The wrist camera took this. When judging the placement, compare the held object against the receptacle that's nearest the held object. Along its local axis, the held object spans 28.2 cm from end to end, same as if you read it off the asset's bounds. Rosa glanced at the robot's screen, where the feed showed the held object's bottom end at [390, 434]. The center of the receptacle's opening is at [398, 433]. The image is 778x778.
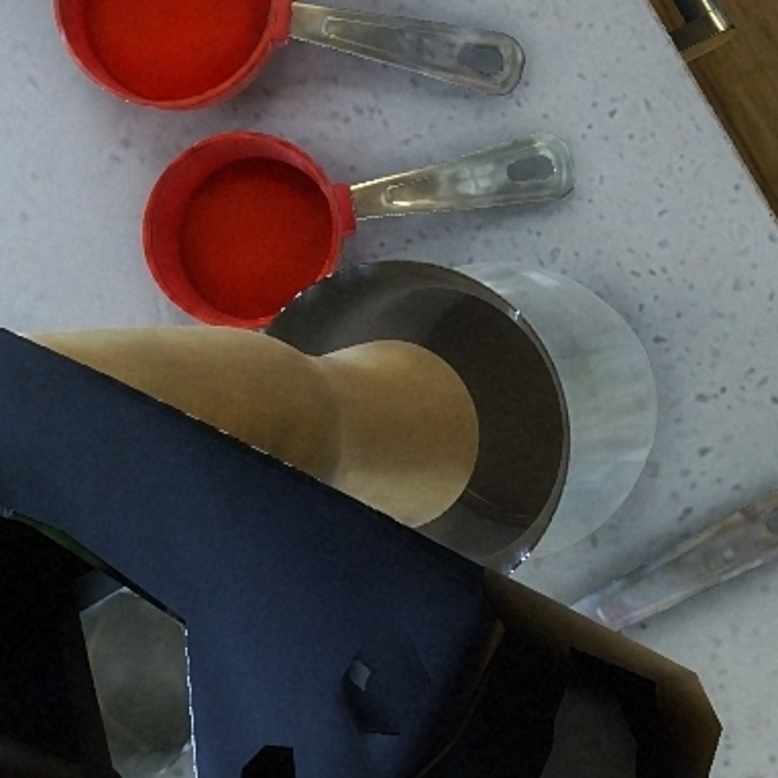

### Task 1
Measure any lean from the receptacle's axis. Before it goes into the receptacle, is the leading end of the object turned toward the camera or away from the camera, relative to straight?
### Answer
toward

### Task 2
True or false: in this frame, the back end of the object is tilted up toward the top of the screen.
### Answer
True

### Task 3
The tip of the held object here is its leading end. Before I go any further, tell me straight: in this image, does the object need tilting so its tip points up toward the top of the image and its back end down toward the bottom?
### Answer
Yes

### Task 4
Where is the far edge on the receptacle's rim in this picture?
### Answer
[242, 469]

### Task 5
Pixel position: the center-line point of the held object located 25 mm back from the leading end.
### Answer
[353, 435]

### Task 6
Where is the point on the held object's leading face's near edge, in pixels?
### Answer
[477, 413]

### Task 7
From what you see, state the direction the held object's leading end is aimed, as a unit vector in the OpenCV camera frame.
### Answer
[0.37, 0.14, 0.92]

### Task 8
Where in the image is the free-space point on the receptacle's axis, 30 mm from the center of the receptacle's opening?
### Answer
[360, 442]

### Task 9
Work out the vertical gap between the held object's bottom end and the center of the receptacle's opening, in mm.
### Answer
5.7

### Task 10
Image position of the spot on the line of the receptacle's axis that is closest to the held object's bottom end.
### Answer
[391, 435]

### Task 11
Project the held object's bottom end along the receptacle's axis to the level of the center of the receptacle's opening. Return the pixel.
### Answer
[397, 432]

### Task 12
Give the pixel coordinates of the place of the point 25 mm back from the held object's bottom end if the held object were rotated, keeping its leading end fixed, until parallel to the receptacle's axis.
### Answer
[358, 442]
